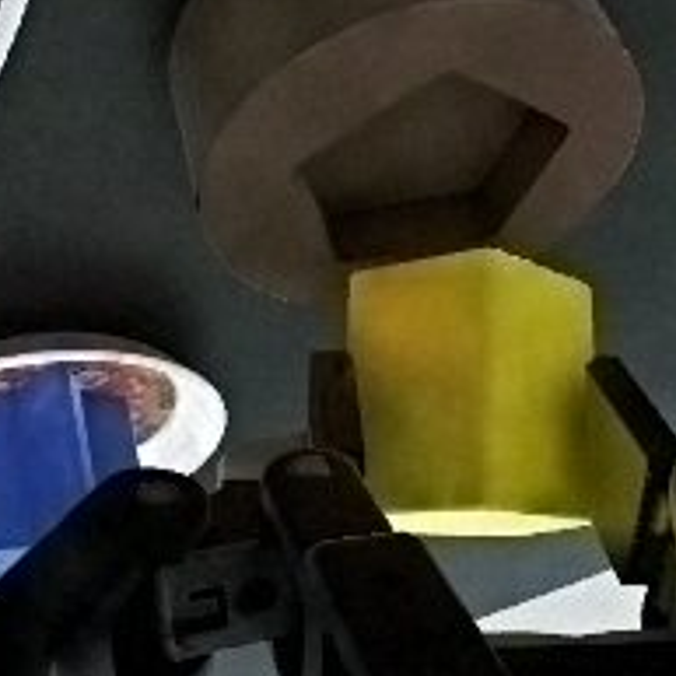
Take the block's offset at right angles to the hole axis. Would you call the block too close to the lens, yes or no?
No

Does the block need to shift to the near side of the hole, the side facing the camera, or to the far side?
near

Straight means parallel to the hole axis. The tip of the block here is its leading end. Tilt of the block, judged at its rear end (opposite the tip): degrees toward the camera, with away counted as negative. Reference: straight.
-10°

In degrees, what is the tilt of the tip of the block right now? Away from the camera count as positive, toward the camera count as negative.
-10°

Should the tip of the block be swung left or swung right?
It should be swung left.
